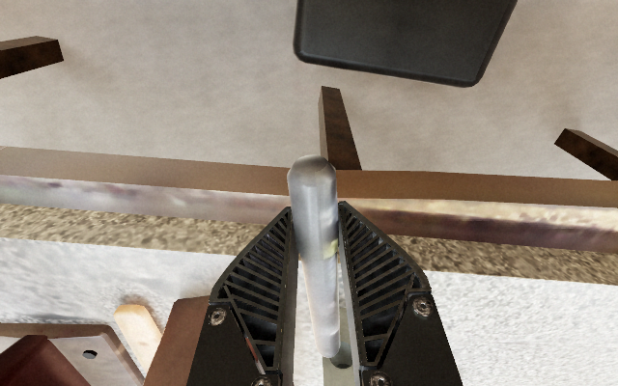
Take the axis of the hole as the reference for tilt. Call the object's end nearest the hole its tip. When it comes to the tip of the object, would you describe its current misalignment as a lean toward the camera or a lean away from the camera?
Away
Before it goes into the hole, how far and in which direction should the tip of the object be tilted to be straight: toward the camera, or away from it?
4° toward the camera
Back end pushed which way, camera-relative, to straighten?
Away from the camera.
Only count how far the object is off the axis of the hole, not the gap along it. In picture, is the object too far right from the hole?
No
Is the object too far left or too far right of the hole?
left
